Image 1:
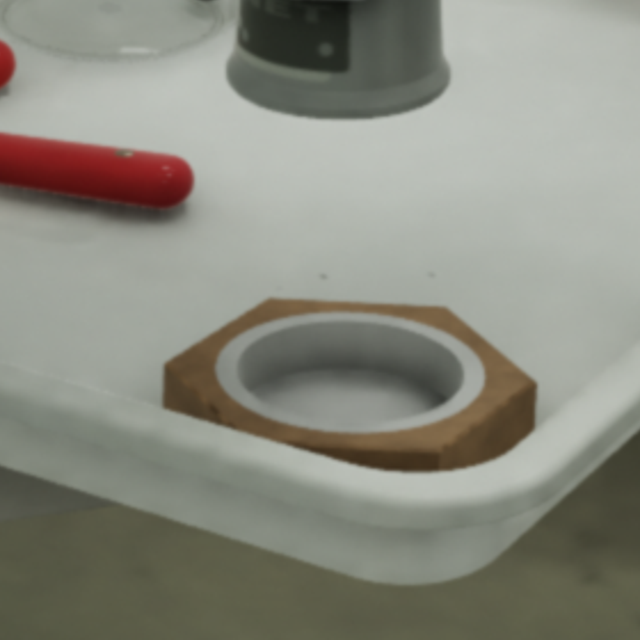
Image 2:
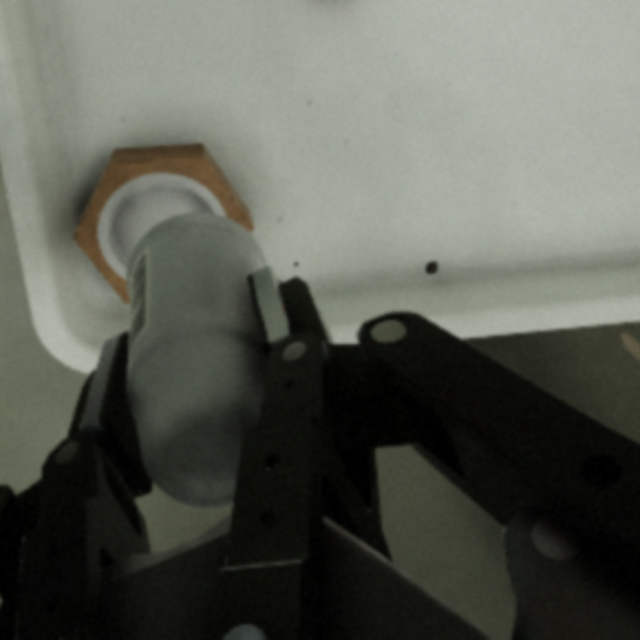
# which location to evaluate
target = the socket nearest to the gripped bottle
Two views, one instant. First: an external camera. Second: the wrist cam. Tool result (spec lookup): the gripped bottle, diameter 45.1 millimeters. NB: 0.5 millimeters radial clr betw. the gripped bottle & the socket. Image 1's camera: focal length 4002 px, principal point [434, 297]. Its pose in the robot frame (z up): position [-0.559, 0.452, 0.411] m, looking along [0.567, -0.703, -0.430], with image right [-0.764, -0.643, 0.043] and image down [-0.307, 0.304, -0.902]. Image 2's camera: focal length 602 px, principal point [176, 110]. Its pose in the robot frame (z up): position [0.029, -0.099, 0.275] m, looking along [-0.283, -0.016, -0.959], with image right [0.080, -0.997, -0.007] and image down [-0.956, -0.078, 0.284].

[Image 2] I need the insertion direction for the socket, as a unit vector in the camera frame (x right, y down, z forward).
[0.01, -0.28, 0.96]
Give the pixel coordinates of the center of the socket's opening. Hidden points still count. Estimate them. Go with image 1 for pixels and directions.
[350, 370]
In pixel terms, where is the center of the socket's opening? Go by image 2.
[163, 233]
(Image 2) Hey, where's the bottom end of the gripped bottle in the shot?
[197, 275]
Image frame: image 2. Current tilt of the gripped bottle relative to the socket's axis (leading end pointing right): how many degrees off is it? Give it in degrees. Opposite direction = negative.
-0.4
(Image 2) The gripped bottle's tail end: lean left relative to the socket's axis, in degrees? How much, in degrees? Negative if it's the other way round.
-0.4
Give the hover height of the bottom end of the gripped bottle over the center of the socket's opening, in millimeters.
55.7 mm
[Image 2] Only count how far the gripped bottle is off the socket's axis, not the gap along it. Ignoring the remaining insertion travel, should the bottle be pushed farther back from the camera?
Yes.
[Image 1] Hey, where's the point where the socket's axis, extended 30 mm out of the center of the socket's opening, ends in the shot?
[355, 235]
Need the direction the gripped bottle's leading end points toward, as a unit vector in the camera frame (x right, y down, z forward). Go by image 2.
[0.00, -0.26, 0.97]
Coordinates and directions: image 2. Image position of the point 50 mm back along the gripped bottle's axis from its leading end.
[204, 385]
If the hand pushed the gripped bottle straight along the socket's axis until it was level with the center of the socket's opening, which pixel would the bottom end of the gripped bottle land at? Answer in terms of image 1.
[329, 329]
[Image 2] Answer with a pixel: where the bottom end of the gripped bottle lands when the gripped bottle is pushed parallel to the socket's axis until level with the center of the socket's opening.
[193, 201]
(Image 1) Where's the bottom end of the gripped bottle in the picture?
[338, 79]
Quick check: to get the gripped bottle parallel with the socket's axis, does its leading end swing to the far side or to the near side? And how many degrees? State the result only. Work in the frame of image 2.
near side, 1.5°
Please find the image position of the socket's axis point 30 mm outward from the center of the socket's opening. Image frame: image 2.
[160, 273]
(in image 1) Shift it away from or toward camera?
Toward
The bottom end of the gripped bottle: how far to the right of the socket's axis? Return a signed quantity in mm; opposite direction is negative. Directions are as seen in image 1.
-4.7
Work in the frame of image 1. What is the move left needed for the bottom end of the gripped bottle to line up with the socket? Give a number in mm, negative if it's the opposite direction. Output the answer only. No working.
-4.7
